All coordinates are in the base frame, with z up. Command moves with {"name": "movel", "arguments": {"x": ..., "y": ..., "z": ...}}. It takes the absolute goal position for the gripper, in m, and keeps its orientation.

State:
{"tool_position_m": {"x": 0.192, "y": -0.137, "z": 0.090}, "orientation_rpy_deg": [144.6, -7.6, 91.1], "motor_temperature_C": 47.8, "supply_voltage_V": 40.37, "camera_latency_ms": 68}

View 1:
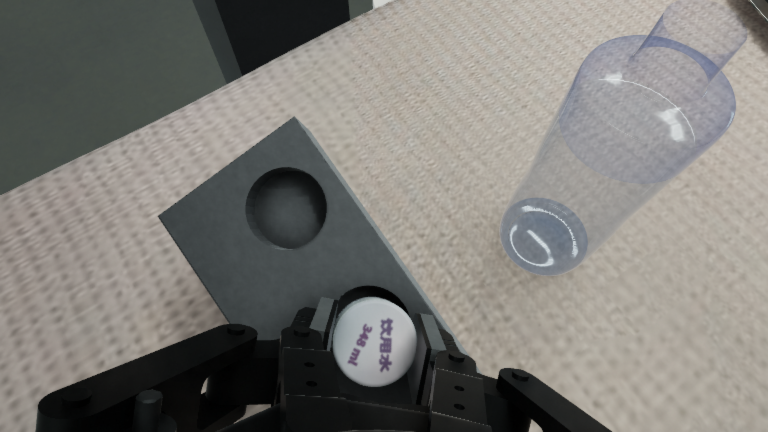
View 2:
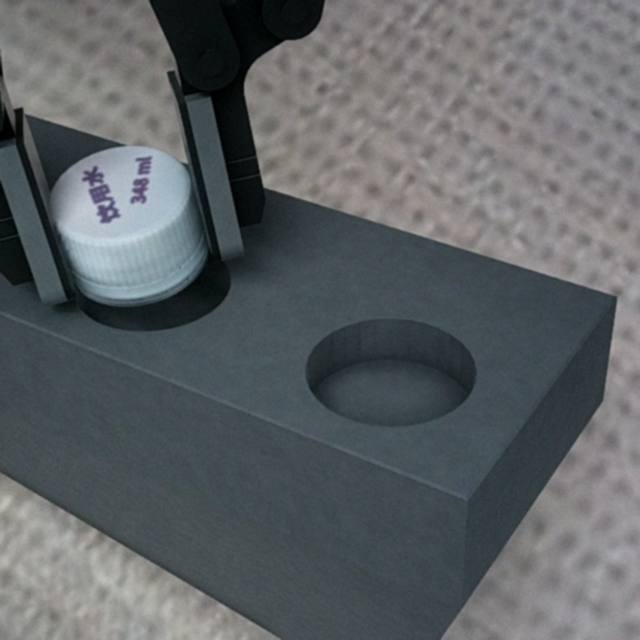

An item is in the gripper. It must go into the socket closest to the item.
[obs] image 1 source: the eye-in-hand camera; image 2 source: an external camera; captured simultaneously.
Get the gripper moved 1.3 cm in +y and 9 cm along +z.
{"name": "movel", "arguments": {"x": 0.192, "y": -0.124, "z": 0.180}}
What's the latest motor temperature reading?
47.8 C
